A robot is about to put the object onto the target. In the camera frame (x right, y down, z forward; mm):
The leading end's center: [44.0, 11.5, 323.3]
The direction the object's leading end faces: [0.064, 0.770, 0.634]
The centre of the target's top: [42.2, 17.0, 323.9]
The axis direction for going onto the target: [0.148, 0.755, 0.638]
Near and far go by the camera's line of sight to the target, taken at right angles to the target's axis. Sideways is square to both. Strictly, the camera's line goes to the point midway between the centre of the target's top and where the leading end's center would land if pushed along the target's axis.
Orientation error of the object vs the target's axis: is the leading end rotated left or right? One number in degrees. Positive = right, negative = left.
-4.8
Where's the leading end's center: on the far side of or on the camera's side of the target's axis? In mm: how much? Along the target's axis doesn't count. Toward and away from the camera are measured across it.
3 mm to the far side
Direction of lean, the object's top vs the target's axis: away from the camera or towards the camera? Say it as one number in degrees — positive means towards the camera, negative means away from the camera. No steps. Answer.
-1.0
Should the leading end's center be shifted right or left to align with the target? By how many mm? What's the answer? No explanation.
2 mm left
